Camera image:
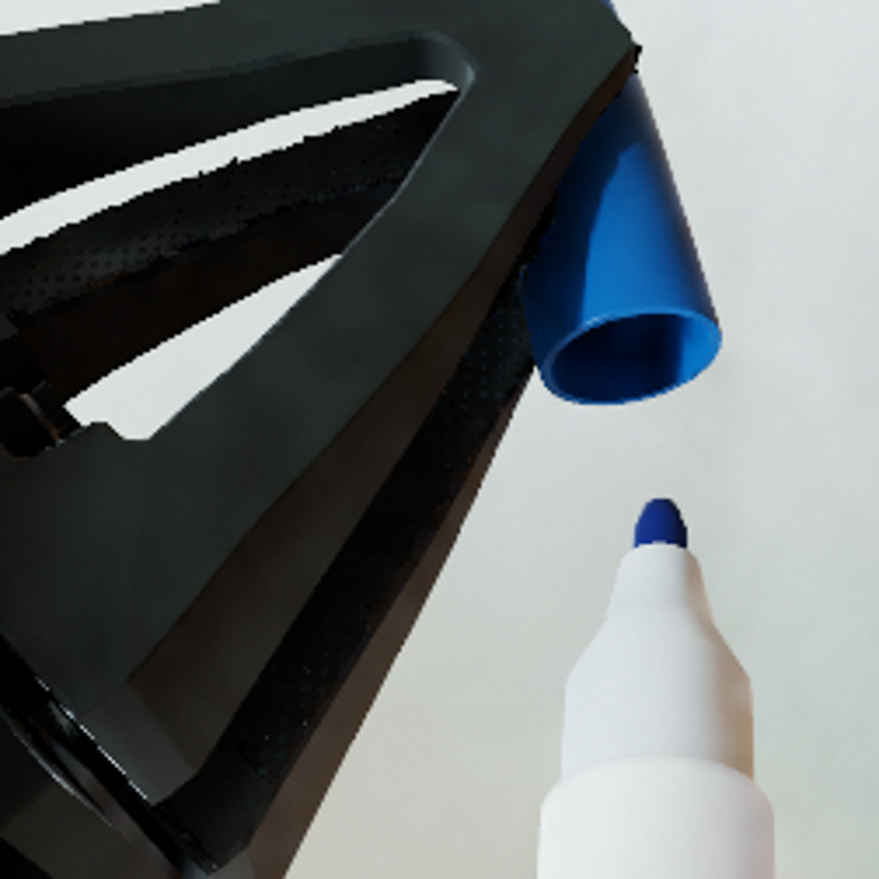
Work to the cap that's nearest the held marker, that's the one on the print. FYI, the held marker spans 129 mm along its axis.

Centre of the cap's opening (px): [631, 358]
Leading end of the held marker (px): [660, 502]
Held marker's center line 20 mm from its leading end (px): [658, 721]
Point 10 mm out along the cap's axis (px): [659, 461]
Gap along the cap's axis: 18 mm
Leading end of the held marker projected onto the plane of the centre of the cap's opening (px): [609, 309]
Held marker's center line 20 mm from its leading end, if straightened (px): [723, 748]
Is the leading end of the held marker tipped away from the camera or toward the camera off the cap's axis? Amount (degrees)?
17° away
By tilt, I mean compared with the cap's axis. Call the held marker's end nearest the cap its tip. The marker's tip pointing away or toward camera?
away
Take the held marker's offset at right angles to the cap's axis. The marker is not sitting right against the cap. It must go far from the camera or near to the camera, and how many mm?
Far from the camera, by 8 mm.
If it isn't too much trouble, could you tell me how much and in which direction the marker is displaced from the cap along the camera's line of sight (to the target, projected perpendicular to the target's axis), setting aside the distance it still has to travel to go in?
8 mm toward the camera
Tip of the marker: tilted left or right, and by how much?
Right by 11°
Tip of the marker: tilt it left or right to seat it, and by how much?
Left by 11°
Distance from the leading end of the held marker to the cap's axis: 8 mm
